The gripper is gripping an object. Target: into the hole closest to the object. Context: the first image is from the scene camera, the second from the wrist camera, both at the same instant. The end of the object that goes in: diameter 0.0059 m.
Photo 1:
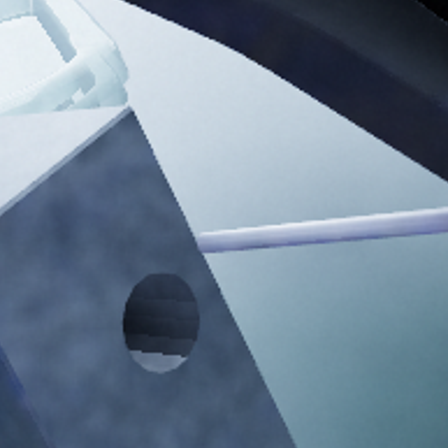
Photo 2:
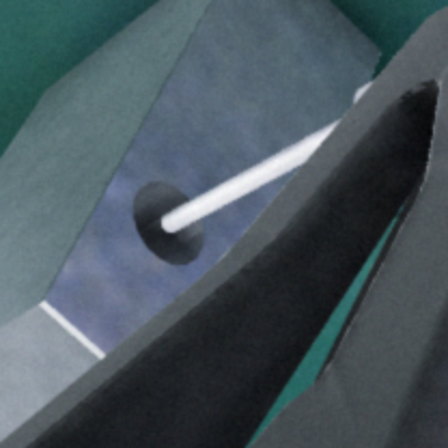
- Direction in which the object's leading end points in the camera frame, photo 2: [-0.59, 0.43, 0.69]
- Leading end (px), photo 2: [167, 224]
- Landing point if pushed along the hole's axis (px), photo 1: [150, 242]
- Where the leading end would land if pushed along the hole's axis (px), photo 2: [125, 251]
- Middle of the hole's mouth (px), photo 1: [161, 322]
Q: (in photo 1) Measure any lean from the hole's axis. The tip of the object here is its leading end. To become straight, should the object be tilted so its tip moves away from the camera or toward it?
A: It should be tilted so its tip moves toward the camera.
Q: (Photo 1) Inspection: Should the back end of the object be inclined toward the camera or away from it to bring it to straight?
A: The back end should be inclined 3° away from the camera.
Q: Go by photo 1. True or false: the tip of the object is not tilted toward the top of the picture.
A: True
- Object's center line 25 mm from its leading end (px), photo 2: [301, 151]
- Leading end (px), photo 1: [202, 243]
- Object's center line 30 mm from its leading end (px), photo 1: [417, 224]
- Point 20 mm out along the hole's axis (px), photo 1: [293, 333]
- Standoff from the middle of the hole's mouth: 8.5 mm
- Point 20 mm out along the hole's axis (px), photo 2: [270, 158]
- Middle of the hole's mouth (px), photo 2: [168, 222]
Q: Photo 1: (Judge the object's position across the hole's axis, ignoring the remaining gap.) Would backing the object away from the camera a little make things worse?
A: No
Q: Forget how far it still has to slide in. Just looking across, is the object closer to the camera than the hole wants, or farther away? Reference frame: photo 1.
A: closer
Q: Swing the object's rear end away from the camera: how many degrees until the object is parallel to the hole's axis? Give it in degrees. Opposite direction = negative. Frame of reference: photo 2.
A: 5
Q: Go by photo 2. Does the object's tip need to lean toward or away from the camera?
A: It needs to lean toward the camera.
